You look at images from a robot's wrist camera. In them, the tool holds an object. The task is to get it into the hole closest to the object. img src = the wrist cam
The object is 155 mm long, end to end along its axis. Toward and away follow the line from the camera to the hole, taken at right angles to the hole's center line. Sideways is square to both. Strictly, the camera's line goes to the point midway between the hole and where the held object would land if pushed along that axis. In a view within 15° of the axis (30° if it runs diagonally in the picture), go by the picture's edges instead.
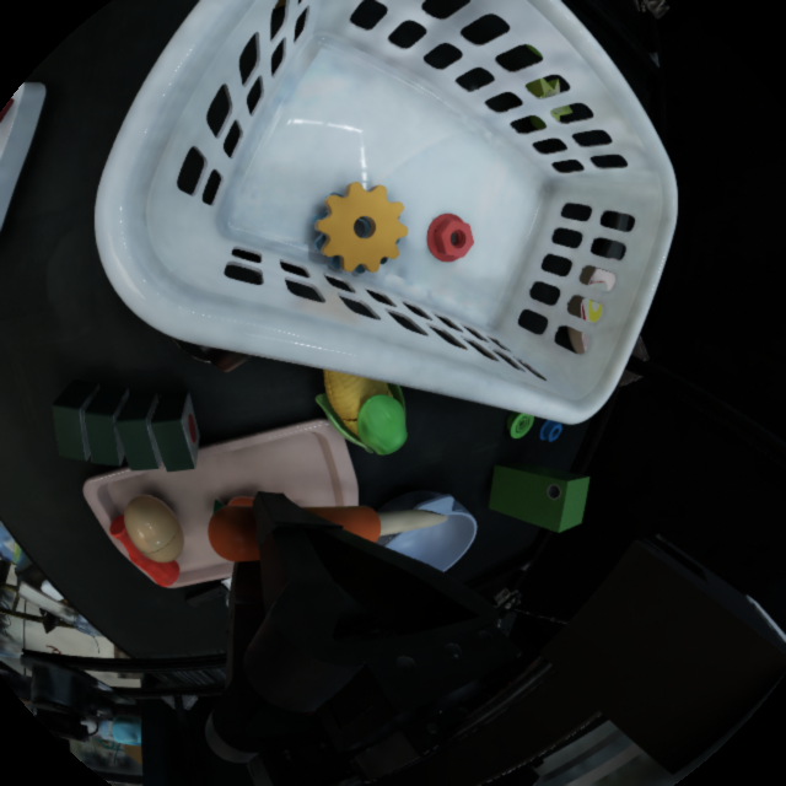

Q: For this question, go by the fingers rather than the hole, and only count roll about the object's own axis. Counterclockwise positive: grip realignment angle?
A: -20°
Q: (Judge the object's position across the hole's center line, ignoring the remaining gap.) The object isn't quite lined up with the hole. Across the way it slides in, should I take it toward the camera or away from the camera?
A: away
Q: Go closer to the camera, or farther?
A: Farther.
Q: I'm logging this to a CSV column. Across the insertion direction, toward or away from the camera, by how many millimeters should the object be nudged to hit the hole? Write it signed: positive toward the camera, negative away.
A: -4.2
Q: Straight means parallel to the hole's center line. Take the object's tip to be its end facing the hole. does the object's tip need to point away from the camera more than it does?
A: no
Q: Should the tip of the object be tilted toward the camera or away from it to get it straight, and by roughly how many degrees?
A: Toward the camera, 23°
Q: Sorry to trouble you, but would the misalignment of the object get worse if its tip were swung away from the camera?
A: Yes
